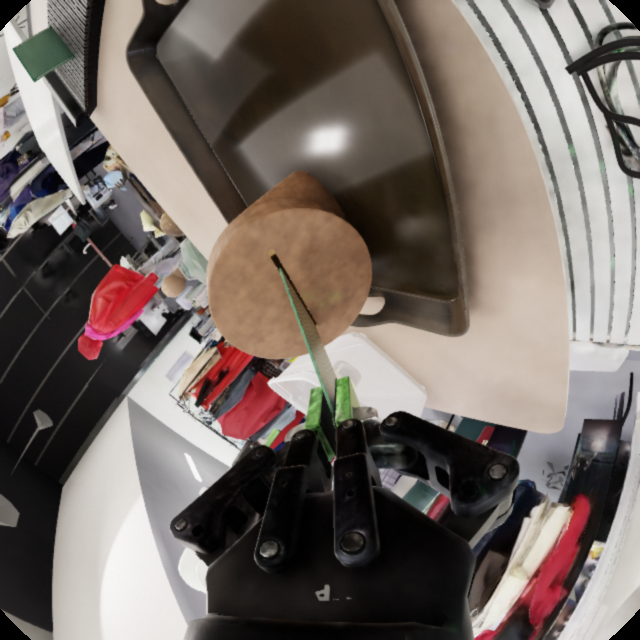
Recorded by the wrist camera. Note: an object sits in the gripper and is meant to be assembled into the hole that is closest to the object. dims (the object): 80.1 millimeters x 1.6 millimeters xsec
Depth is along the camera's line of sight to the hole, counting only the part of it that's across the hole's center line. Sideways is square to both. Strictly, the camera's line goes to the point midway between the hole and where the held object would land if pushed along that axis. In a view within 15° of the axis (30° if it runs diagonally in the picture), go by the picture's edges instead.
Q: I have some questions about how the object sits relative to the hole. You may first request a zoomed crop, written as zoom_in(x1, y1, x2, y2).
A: zoom_in(220, 180, 430, 390)
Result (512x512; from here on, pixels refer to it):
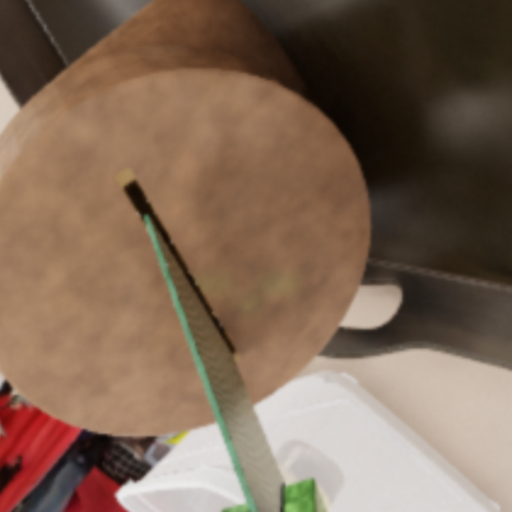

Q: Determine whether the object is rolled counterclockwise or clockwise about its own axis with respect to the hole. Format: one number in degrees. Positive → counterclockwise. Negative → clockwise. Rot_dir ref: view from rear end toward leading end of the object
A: -1

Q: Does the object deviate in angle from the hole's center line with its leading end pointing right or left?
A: right

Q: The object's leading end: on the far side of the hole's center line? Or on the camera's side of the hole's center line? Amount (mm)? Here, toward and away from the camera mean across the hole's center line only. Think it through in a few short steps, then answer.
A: Leading end at (193, 294), hole at (184, 277)
Gap along the axis ≈ 7.0 mm
Pushed straight in, it lands at (187, 283)
Its miss has a component of 7.0 px away from the camera
Scale that way ≈ 2.38 px/mm
Offset = 7.0 / 2.38 = 2.9 mm
Answer: 2.9 mm to the far side

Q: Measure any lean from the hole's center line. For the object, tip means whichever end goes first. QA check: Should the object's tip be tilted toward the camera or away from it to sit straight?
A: The tip should be tilted 10° away from the camera.

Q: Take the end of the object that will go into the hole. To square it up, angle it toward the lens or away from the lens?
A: Away from the lens

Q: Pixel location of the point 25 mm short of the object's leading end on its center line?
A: (214, 347)

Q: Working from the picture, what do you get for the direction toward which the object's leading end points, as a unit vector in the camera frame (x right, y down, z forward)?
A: [-0.31, -0.72, 0.62]
